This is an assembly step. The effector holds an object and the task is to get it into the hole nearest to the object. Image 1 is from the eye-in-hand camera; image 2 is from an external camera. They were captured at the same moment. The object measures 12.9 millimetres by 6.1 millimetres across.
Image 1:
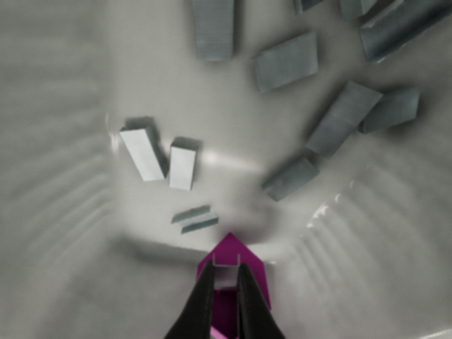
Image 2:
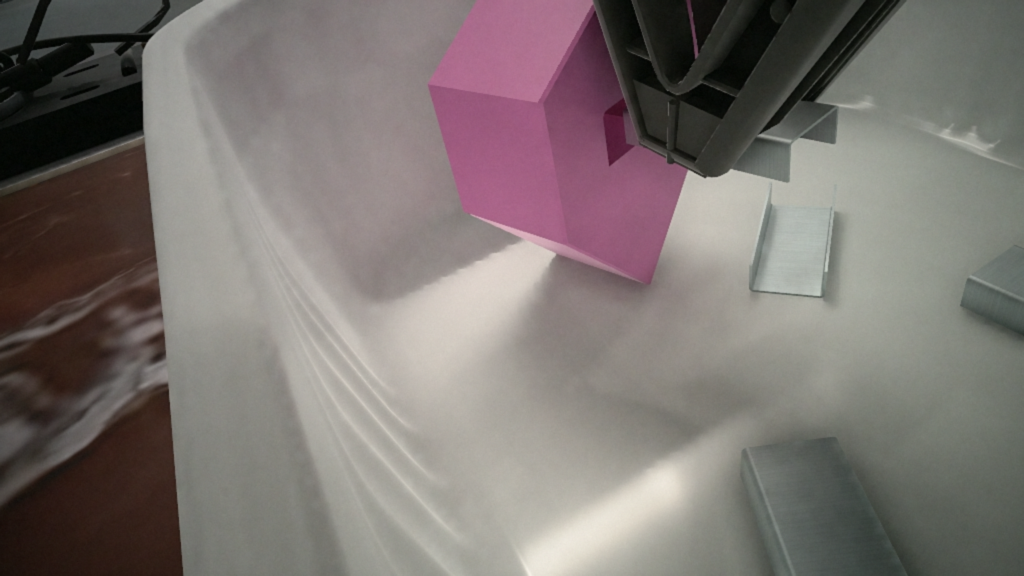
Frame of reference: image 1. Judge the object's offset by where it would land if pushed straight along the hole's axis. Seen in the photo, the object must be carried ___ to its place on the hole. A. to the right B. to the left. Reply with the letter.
A

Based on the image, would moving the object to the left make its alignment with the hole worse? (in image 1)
Yes

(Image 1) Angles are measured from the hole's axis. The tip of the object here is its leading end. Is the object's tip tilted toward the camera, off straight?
No.

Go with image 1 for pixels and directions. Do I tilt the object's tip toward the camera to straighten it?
Yes.

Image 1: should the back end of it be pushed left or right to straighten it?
left

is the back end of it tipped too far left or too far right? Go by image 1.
right
